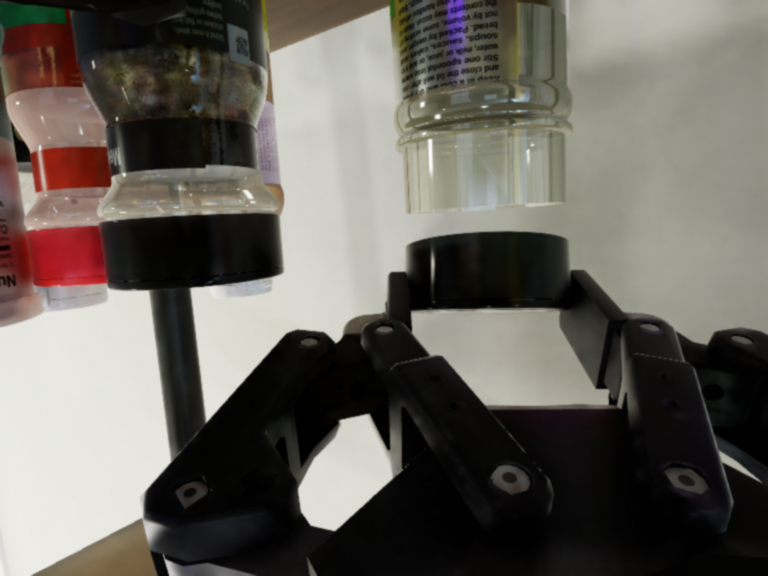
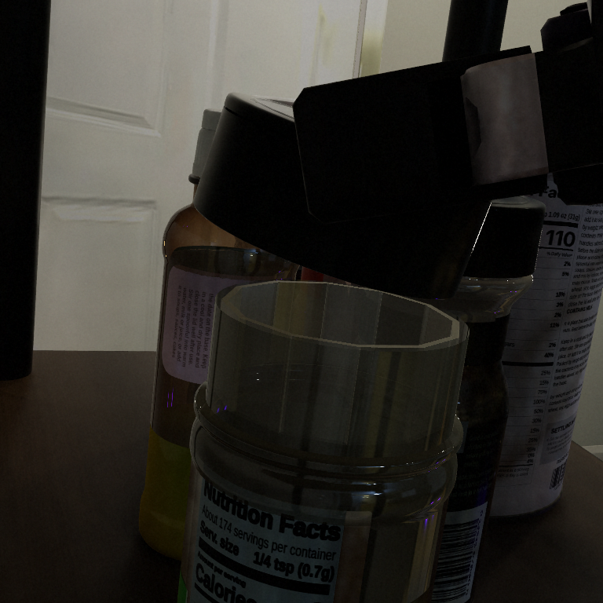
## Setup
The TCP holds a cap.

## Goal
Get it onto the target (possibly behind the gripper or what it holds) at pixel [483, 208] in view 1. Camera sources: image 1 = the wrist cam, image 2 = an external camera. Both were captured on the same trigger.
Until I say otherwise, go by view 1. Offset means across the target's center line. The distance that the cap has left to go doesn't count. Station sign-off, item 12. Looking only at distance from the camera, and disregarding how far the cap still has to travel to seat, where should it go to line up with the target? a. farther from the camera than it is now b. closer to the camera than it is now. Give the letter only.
b

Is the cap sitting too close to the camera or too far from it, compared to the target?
Too far

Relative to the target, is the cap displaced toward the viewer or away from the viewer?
Away from the viewer

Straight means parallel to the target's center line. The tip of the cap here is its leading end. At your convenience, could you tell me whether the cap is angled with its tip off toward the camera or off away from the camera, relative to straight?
Away

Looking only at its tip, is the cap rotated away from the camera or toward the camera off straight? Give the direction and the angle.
Away from the camera, 12°
